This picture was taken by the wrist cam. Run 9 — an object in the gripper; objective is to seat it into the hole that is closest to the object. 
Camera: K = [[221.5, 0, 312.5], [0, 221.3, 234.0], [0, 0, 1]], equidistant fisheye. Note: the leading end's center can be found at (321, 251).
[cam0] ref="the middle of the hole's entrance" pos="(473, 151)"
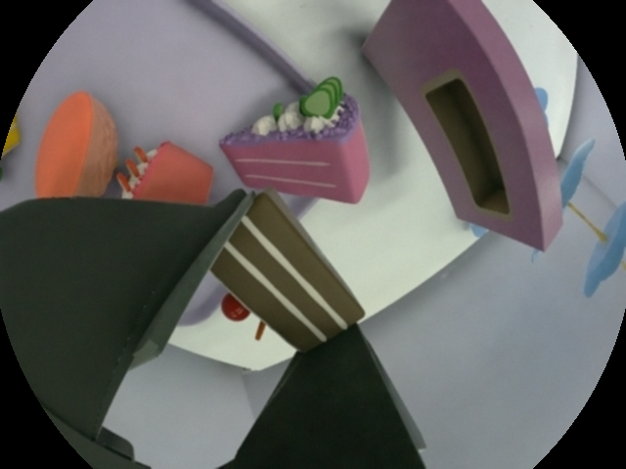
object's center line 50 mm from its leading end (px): (230, 313)
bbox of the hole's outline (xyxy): [423, 76, 513, 216]
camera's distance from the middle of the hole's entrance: 11.5 cm
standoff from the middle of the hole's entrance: 84.7 mm
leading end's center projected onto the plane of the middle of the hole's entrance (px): (467, 146)
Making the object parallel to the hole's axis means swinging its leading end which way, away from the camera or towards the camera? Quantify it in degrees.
towards, 1°
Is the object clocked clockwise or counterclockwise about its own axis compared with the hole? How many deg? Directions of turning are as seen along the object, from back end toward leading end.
clockwise, 3°
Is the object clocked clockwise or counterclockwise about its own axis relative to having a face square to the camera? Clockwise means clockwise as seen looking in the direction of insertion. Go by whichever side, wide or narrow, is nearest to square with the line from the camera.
clockwise
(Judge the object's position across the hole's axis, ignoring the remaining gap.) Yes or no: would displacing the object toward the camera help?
Yes
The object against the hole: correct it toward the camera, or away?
toward the camera
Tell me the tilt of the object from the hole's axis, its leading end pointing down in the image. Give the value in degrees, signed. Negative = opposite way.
-1
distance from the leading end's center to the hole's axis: 3.6 mm
